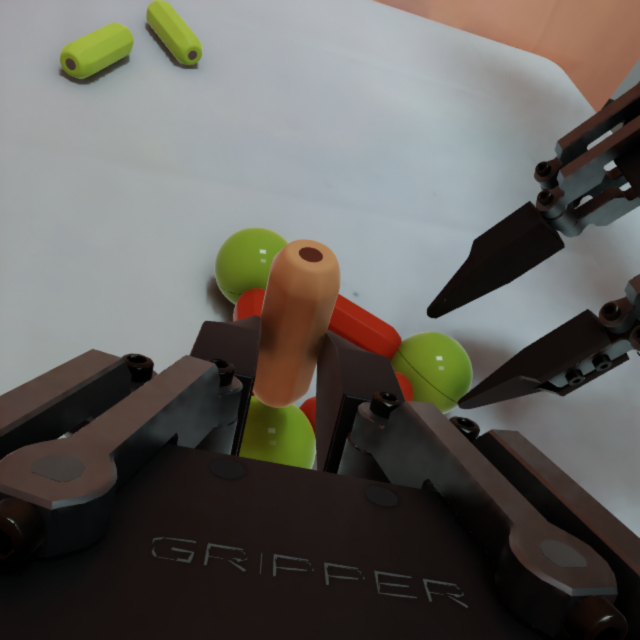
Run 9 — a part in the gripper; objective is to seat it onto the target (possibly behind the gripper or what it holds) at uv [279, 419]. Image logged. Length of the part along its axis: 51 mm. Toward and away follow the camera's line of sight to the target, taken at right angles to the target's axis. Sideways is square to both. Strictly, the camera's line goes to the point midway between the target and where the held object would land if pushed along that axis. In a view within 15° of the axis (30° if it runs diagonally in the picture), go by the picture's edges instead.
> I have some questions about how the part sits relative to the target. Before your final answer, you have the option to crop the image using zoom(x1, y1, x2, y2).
zoom(130, 200, 420, 490)
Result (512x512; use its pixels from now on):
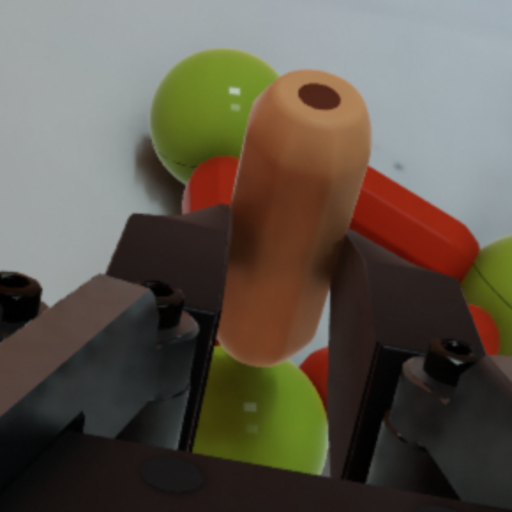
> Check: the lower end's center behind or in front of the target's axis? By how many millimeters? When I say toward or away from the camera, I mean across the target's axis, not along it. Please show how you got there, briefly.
Lower end at (256, 338), target at (264, 388)
Gap along the axis ≈ 13.7 mm
Pushed straight on, it lands at (233, 382)
Its miss has a component of 10.5 px toward the viewer
Scale that way ≈ 4.63 px/mm
Offset = 10.5 / 4.63 = 2.3 mm
Answer: in front, 2.3 mm
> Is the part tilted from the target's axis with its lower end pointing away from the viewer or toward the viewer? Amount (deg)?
toward, 2°
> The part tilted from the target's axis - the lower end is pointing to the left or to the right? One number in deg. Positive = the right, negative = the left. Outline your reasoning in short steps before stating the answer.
Lower end at (256, 338)
50 mm back along its center line: (318, 99)
If it were straight, that would be at (368, 133)
The difference has a component of 60.6 px to the left
At about 7.32 px/mm, that's 60.6 / 7.32 = 8.3 mm
Its rear end leans asin(8.3 / 50) = 10° that way, so its lower end points to the right
Answer: 10
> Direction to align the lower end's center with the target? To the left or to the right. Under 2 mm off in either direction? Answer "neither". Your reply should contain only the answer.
right
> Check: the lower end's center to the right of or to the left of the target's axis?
left
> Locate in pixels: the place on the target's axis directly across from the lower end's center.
(289, 345)
